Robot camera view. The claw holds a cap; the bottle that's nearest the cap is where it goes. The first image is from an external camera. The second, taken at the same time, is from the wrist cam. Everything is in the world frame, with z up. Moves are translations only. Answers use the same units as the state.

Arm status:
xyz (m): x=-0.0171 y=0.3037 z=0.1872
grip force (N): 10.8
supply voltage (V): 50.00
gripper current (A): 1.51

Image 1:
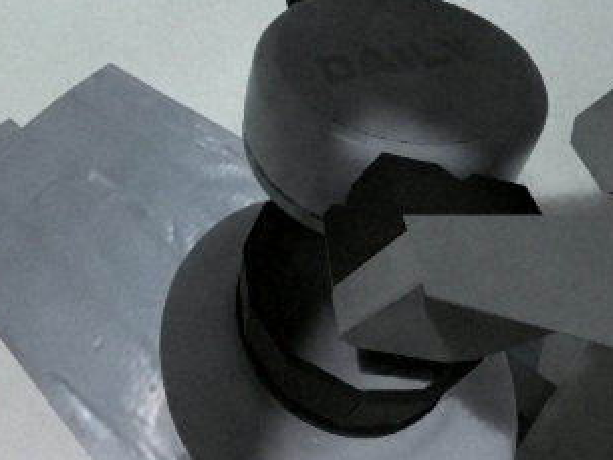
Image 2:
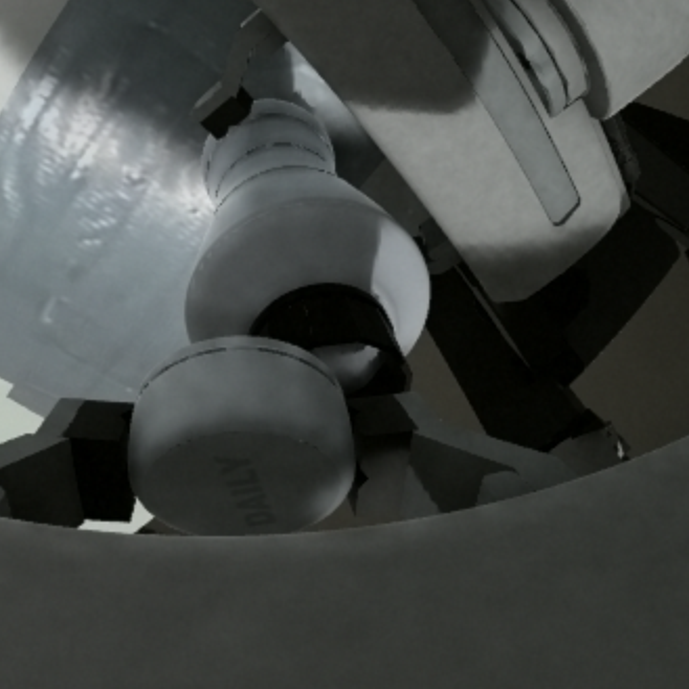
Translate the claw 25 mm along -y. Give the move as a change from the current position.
x=0.0000 y=-0.0250 z=0.0000

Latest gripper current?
1.51 A

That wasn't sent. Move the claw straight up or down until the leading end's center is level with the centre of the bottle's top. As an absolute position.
x=-0.0171 y=0.3037 z=0.1813
